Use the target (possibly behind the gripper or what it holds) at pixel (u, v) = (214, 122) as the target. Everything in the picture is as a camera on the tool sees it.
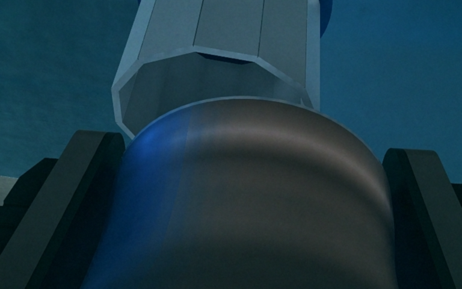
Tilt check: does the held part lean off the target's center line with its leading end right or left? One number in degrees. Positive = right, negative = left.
0.8

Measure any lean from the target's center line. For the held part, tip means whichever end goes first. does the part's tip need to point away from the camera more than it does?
no

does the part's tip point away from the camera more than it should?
yes
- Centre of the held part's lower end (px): (249, 208)
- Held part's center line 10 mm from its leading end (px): (245, 256)
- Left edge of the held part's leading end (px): (116, 189)
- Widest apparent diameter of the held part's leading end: 275 px
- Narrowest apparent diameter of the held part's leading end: 188 px
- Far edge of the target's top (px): (210, 175)
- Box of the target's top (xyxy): [112, 45, 319, 176]
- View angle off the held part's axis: 48.0°
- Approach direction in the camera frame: [0.11, -0.82, 0.56]
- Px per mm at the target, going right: 5.1
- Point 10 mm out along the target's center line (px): (206, 166)
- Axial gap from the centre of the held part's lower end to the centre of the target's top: 1.8 cm
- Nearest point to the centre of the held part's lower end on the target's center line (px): (200, 203)
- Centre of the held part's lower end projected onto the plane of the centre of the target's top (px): (257, 127)
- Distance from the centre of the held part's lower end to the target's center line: 0.9 cm
